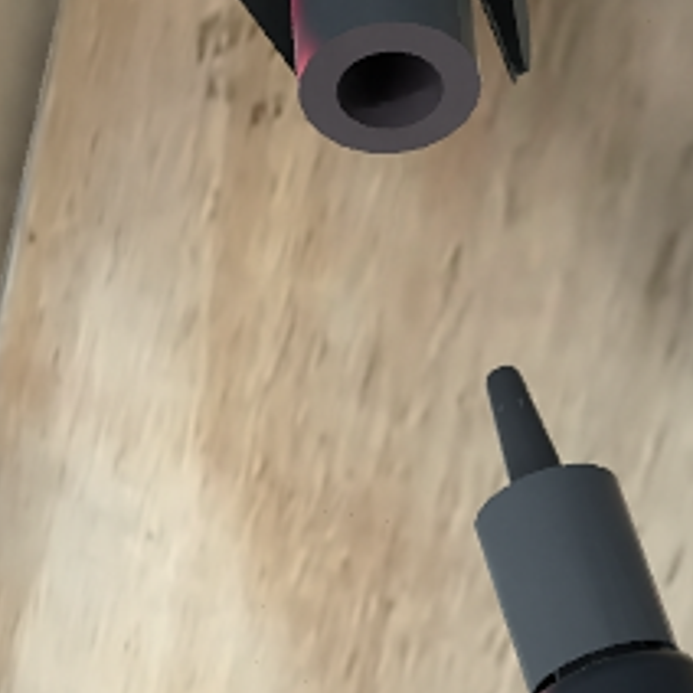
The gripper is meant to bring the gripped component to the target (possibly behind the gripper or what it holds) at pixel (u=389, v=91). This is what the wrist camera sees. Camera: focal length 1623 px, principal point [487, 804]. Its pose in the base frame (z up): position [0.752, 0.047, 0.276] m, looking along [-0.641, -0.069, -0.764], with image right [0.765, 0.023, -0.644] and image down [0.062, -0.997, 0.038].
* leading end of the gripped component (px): [501, 374]
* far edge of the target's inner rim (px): [395, 128]
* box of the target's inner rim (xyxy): [336, 51, 443, 128]
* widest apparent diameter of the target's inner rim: 107 px
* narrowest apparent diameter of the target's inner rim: 77 px
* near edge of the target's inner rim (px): [384, 51]
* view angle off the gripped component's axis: 58 degrees
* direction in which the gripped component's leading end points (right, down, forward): [-0.28, -0.91, 0.31]
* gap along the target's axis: 26.8 mm
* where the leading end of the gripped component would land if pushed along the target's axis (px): [470, 97]
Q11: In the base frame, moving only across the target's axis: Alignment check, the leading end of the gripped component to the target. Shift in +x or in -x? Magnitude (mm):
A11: -x, 4.1 mm
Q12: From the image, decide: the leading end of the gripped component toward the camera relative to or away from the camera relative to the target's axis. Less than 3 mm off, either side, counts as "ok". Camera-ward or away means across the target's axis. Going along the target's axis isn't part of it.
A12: ok
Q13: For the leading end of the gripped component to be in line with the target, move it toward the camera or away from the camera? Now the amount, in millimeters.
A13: toward, 1.7 mm
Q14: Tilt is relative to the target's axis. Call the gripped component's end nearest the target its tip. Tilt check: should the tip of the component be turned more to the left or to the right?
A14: right
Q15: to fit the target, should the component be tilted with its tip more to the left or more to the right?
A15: right
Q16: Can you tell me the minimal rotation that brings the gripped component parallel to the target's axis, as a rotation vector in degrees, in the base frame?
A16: [-5, -4, -9]
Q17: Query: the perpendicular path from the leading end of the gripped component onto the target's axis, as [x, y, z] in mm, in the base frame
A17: [-4.1, -0.2, 5.5]
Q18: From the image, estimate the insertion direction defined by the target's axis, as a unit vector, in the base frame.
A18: [-0.32, 0.93, -0.20]
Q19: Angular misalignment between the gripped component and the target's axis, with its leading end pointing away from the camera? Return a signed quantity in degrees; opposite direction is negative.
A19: +1
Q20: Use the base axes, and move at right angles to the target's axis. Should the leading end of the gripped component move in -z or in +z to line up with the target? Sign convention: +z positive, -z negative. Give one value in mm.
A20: +5.5
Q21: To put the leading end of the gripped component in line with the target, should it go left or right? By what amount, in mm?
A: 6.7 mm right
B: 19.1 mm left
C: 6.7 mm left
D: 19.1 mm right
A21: C
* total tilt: 11 degrees
